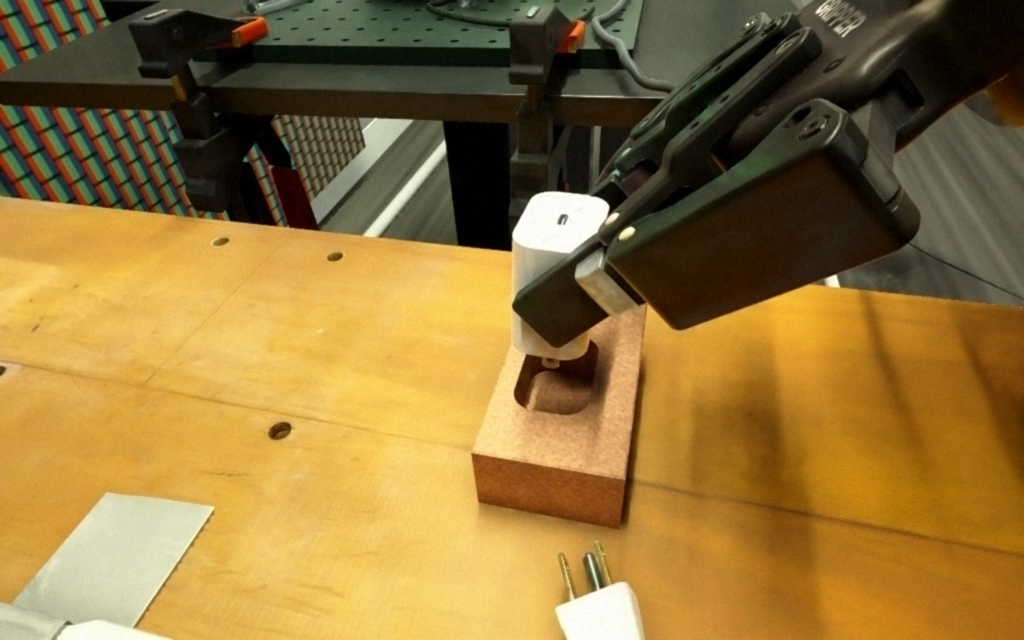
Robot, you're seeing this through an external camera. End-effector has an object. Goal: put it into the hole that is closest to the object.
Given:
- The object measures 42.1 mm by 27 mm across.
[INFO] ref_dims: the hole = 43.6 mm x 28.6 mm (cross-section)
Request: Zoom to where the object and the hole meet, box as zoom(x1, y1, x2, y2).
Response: zoom(390, 170, 670, 450)
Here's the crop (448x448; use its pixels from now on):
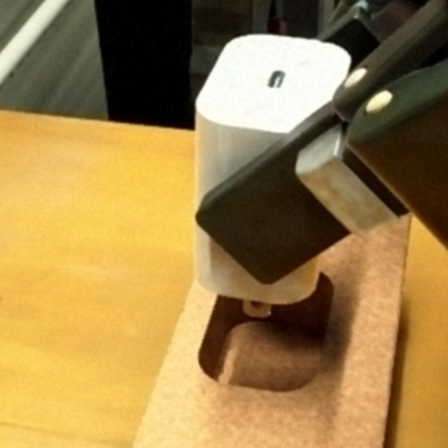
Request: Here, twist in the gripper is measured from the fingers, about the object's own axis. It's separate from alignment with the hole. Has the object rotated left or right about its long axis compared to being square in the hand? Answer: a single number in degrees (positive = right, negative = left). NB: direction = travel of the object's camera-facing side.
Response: -1.6
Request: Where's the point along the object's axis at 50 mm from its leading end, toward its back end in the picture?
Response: [274, 112]
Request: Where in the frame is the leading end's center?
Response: [261, 298]
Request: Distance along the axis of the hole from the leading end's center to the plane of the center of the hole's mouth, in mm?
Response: 8 mm
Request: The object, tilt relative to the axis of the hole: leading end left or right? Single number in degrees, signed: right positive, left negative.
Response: -3.2
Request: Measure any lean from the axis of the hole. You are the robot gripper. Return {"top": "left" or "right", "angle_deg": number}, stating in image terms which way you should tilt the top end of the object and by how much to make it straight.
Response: {"top": "left", "angle_deg": 3.2}
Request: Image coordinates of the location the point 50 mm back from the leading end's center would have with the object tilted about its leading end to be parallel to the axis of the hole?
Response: [260, 121]
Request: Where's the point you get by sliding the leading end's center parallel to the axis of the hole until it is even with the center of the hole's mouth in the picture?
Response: [261, 322]
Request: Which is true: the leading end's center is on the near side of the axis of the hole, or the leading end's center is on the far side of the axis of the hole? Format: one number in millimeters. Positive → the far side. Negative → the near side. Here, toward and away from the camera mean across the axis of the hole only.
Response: 0
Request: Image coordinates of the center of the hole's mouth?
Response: [268, 321]
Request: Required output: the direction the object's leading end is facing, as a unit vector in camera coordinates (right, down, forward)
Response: [-0.01, 0.81, 0.58]
